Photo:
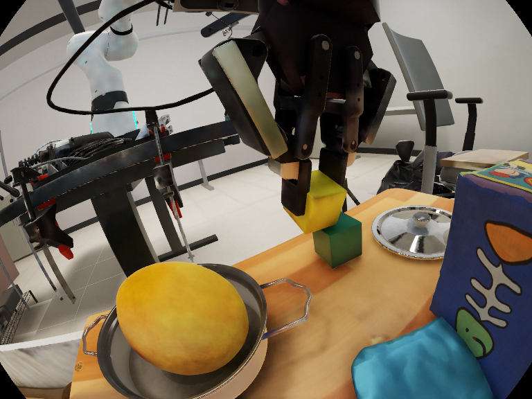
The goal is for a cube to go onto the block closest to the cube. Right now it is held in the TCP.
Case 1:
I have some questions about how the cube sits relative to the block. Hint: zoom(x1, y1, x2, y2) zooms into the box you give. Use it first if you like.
zoom(230, 150, 390, 310)
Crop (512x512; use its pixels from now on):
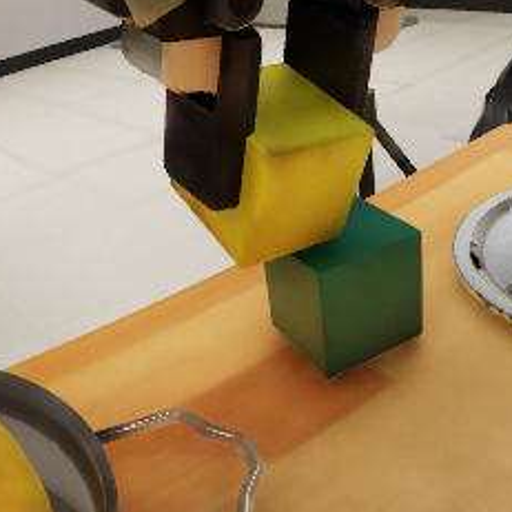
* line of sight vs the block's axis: 63.0 degrees
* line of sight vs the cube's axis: 51.8 degrees
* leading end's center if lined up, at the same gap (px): (335, 194)
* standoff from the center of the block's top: 8.9 mm
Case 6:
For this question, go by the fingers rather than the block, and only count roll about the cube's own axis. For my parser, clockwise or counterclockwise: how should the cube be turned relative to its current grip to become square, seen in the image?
counterclockwise
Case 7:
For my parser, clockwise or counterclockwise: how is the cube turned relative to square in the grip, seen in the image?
clockwise
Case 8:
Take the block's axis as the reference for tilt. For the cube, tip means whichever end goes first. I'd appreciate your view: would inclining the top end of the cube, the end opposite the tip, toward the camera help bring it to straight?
No
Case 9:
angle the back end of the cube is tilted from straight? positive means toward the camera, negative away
+14.6°
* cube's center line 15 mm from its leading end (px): (267, 158)
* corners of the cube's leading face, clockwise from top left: (168, 185), (264, 160), (341, 236), (240, 272)
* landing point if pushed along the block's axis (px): (259, 244)
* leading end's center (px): (254, 210)
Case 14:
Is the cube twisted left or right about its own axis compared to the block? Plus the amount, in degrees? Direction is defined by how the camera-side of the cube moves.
right, 8.4 degrees
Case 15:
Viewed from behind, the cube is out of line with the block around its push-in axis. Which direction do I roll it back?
Clockwise
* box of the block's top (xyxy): [255, 191, 424, 274]
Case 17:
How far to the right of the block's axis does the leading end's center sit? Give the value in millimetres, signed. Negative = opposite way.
-19.2
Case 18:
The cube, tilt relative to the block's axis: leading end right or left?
left
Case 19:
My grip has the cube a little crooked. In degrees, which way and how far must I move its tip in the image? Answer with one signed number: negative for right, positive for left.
-18.8°
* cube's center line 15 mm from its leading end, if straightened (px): (245, 150)
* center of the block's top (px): (338, 228)
